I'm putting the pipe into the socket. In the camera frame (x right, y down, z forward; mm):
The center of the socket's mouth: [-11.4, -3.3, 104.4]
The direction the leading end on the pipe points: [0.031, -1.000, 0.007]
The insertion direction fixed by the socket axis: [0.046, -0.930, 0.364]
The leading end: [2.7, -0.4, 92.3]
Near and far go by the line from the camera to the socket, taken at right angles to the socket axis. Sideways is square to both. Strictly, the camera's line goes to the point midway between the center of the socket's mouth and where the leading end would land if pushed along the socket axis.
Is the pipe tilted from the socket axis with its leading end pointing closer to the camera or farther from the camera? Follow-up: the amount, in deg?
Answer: 21° closer
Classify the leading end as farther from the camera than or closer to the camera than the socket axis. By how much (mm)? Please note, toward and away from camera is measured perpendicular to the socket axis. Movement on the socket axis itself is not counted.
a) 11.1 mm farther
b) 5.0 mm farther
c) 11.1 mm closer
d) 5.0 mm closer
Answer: c
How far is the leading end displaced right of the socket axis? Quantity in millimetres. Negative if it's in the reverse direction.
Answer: 13.6
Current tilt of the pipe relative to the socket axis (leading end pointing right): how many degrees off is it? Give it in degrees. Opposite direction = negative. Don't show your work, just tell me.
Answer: -2
